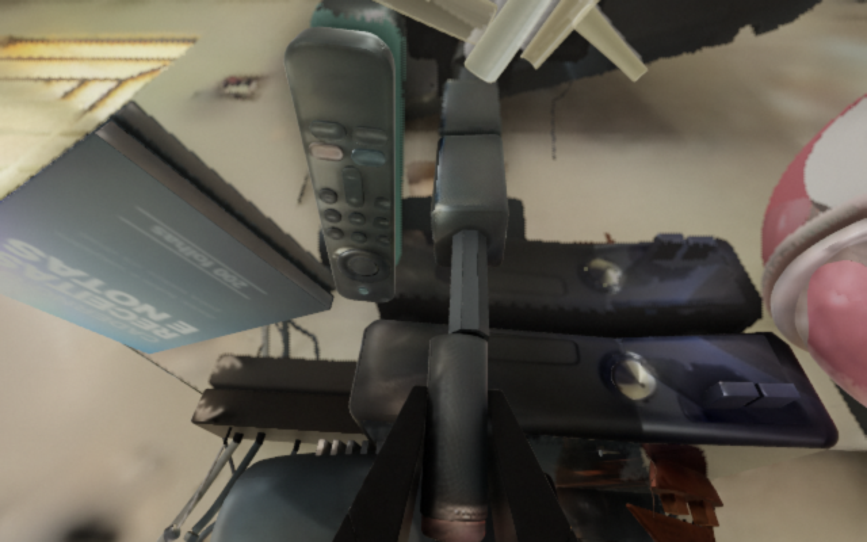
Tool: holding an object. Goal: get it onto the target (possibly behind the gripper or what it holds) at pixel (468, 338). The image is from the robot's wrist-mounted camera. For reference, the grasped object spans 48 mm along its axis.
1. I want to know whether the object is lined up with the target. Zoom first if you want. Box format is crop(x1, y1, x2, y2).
crop(320, 270, 580, 530)
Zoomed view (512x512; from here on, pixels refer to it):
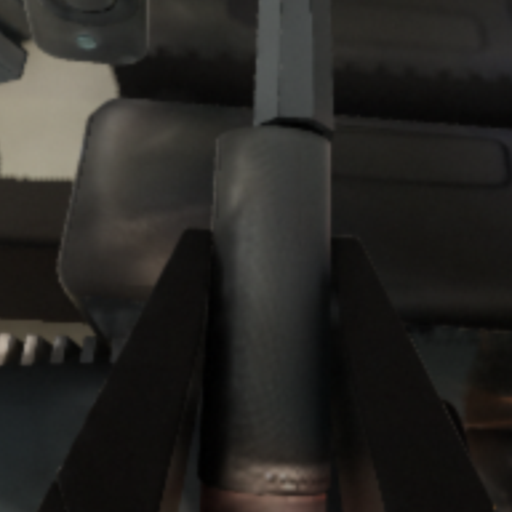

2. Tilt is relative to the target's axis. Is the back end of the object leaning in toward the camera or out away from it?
away
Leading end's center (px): (273, 144)
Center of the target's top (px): (292, 136)
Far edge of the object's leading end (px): (273, 159)
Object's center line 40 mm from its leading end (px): (264, 455)
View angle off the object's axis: 73.1°
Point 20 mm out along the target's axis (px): (291, 269)
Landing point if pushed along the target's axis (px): (273, 133)
